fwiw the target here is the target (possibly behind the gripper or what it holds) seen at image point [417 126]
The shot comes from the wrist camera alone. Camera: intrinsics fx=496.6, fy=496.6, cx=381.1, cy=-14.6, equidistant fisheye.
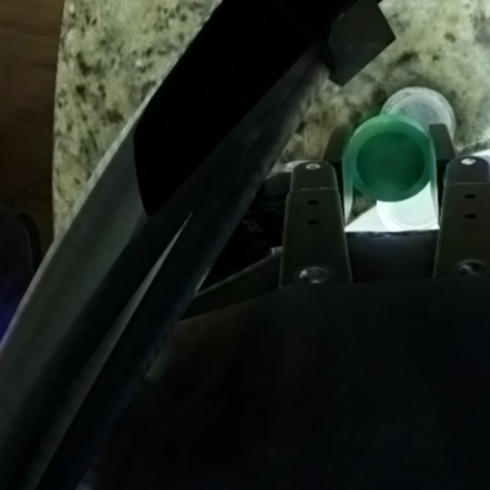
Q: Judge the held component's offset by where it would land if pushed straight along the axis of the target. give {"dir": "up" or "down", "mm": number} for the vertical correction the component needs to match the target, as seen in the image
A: {"dir": "up", "mm": 8.3}
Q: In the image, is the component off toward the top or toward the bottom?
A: Bottom
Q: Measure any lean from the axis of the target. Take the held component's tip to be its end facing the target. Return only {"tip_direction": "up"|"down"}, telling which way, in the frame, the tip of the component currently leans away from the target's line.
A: {"tip_direction": "up"}
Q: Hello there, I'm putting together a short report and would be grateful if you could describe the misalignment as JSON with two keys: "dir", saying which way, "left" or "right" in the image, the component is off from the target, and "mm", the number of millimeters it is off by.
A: {"dir": "left", "mm": 10.2}
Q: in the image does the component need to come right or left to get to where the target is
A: right
